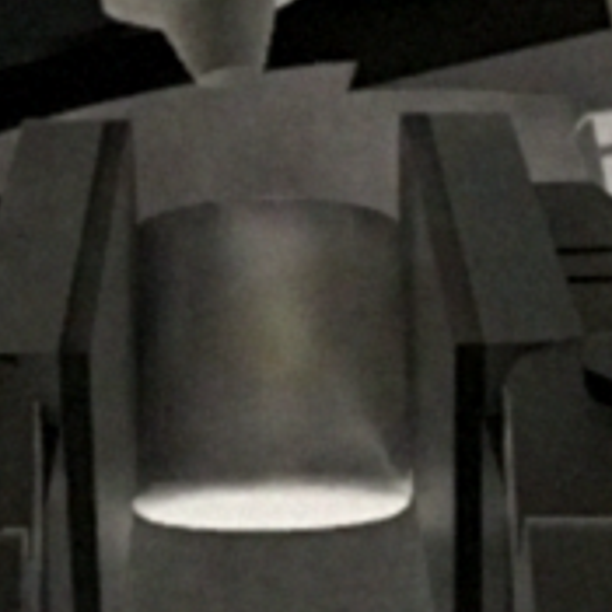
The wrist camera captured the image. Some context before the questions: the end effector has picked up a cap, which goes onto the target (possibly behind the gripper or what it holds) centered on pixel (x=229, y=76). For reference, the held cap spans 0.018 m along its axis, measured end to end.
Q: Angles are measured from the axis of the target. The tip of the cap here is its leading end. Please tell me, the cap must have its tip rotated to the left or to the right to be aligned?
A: To the left.

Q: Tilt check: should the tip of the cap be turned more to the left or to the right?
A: left

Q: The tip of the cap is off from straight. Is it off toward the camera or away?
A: away

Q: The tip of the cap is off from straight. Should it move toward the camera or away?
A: toward
